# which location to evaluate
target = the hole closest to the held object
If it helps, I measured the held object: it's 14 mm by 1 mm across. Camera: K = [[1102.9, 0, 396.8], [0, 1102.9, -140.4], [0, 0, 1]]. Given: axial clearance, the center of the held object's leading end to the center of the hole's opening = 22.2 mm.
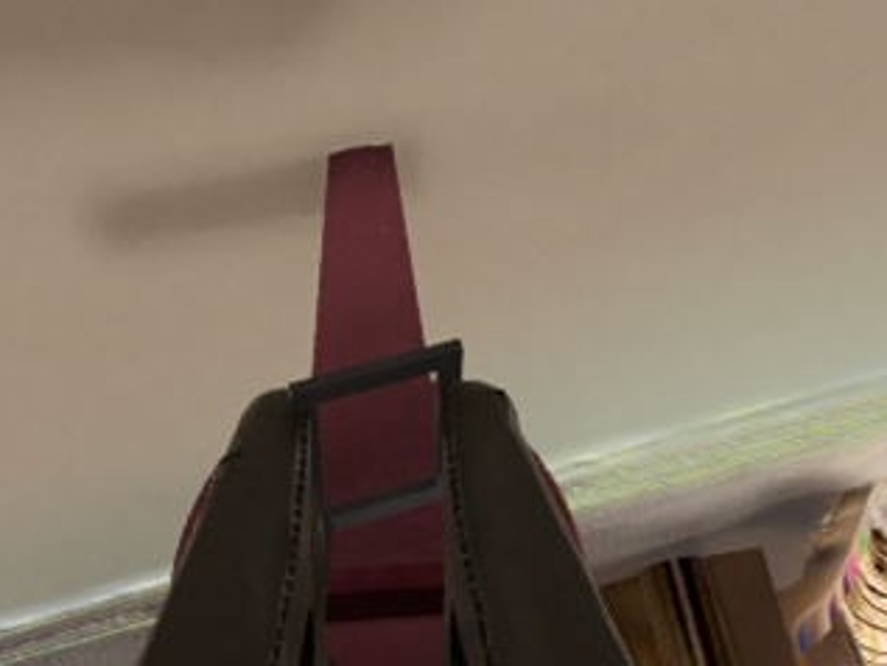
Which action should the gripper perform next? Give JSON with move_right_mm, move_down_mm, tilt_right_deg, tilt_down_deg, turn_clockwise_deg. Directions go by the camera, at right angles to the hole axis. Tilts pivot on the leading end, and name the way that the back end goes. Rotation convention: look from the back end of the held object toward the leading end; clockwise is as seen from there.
{"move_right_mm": -0.1, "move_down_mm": 1.9, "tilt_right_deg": 1, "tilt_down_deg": 18, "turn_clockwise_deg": 13}
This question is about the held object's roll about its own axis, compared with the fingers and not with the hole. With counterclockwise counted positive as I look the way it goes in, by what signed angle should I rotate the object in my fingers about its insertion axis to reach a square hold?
-14.6°
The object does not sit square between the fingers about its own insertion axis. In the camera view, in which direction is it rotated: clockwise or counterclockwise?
Counterclockwise
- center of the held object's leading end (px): [381, 511]
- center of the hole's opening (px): [380, 592]
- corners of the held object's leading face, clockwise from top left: [300, 529], [455, 483], [459, 493], [302, 541]
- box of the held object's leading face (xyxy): [300, 483, 459, 541]
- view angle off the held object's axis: 31.3°
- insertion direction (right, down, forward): [-0.01, 0.69, 0.72]
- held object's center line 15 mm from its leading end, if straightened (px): [380, 459]
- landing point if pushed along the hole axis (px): [381, 570]
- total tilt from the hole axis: 18.0°
